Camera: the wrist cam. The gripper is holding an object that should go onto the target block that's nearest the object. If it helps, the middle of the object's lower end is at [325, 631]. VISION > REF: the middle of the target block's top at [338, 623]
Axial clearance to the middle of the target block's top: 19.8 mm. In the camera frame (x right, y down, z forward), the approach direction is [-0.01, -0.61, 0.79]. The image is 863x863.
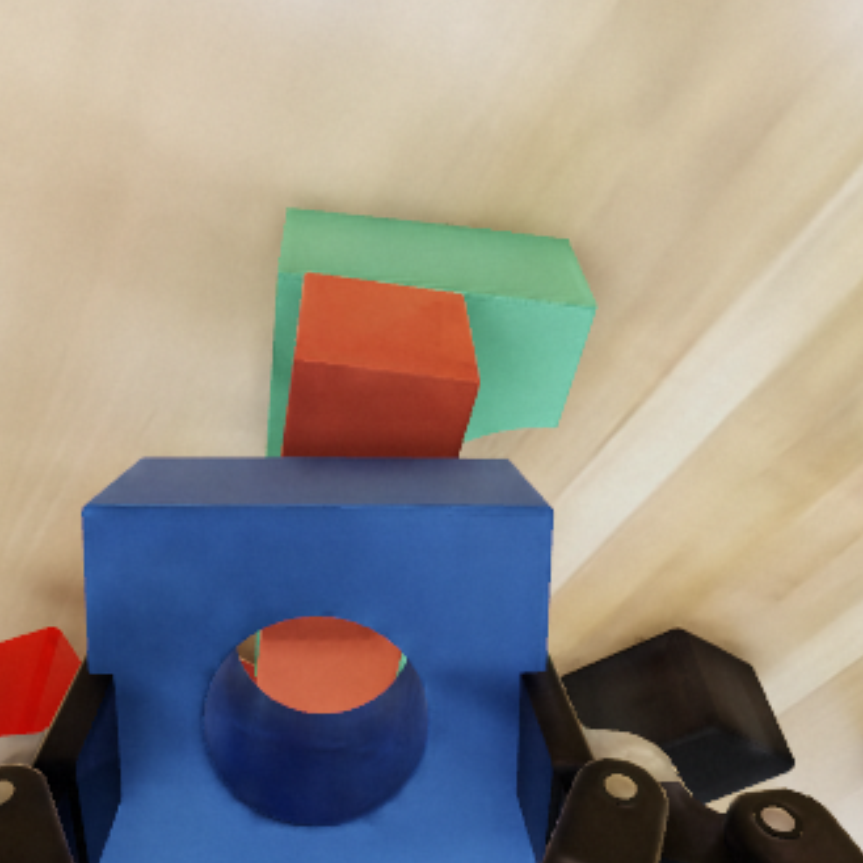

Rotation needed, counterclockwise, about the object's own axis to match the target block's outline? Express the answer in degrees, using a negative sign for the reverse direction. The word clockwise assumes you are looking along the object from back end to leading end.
-7.2

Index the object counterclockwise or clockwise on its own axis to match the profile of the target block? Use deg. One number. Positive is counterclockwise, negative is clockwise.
-7.2

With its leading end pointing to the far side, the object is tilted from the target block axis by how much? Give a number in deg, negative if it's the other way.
27.4

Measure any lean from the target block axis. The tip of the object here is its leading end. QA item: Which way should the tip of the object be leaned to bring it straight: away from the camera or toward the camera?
The tip should be leaned 27.4° toward the camera.

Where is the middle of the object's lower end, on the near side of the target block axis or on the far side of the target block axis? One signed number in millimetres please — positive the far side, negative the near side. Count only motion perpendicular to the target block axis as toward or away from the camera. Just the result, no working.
-22

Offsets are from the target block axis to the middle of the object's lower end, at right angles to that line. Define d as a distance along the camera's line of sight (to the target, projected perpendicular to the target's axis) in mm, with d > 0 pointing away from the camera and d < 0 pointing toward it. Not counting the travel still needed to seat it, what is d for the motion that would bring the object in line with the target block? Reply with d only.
22
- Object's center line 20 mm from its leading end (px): [323, 676]
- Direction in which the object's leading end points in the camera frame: [-0.03, -0.17, 0.98]
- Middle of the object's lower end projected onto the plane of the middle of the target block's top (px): [329, 562]
